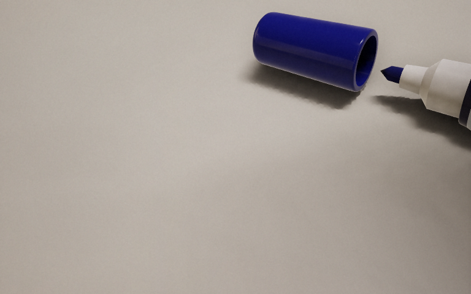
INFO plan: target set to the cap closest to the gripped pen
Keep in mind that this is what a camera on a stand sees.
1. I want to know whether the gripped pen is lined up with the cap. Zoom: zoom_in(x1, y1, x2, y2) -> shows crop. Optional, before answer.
zoom_in(291, 0, 471, 180)
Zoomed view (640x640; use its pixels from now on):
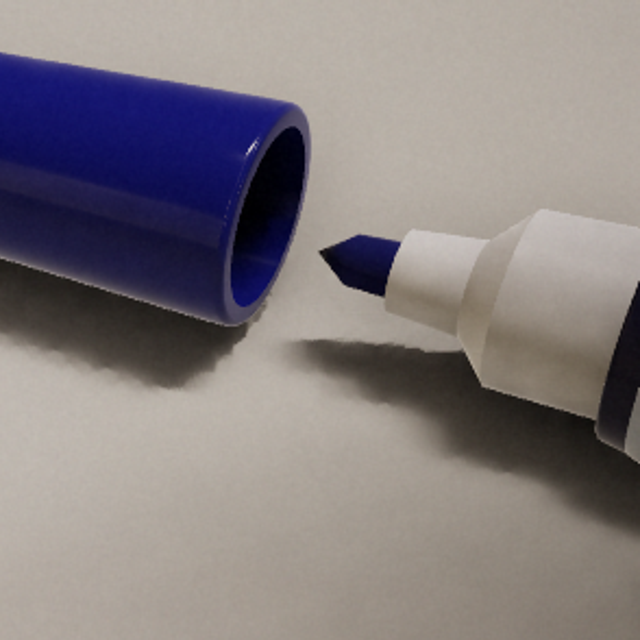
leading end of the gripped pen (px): (317, 251)
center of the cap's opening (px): (268, 218)
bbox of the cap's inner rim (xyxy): [230, 127, 305, 307]
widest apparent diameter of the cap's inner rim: 188 px
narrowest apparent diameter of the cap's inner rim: 54 px
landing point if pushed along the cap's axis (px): (263, 238)
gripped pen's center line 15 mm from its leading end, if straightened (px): (500, 296)

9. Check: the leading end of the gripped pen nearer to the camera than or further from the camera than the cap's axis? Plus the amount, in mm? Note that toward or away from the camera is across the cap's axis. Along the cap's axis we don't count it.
0.1 mm further

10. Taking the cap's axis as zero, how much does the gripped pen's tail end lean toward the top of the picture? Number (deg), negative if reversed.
0

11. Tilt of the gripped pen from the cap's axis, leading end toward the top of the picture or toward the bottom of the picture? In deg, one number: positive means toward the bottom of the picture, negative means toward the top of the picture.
0
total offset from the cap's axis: 1.7 mm
